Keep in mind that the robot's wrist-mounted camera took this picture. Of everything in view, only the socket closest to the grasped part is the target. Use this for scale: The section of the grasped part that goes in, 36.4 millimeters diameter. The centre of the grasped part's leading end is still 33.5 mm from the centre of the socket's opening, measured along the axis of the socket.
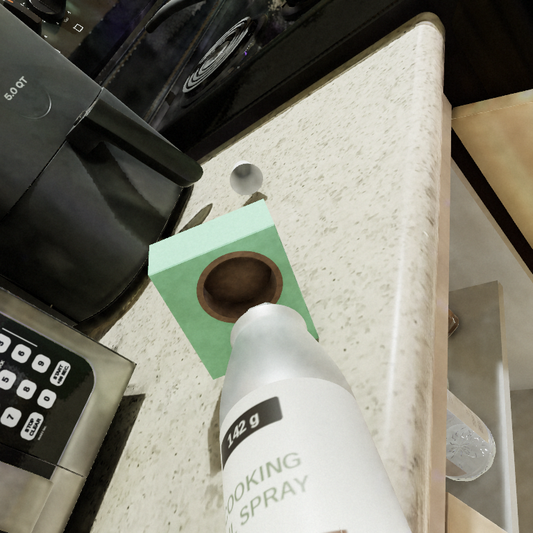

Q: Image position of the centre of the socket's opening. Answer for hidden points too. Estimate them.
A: [240, 288]

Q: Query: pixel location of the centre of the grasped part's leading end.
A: [265, 323]

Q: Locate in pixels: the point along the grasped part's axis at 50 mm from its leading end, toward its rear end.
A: [283, 398]

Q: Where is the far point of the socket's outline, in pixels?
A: [248, 316]

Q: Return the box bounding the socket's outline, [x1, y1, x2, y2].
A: [203, 256, 276, 318]

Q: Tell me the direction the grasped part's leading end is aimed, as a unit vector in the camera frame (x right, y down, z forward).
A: [-0.14, -0.49, 0.86]

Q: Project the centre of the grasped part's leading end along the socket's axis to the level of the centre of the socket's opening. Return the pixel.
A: [254, 285]

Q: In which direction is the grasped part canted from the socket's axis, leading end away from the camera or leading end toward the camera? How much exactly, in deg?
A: Away, 3°

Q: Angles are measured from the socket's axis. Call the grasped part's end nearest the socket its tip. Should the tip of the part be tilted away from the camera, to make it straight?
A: No

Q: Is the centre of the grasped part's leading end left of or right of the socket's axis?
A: Right

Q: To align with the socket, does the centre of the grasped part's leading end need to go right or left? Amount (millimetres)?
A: Left, 8 mm

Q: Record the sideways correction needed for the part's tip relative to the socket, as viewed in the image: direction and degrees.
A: Left, 2°

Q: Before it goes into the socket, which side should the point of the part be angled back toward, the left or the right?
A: It should be angled back toward the left.
